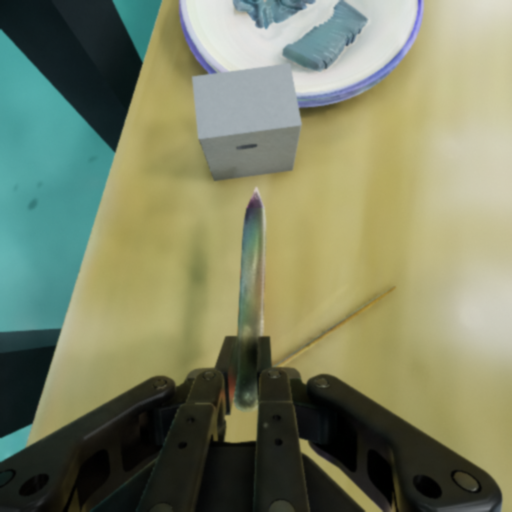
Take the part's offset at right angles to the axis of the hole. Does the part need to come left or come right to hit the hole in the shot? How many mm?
Left, 3 mm
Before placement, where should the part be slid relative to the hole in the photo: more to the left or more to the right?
It should be slid more to the left.
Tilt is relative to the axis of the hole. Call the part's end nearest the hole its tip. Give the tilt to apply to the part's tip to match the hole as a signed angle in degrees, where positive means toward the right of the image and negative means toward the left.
-10°
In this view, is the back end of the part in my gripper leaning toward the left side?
Yes
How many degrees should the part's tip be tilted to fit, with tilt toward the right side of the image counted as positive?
-10°
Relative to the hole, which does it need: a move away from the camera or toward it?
away
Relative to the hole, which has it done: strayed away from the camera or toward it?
toward
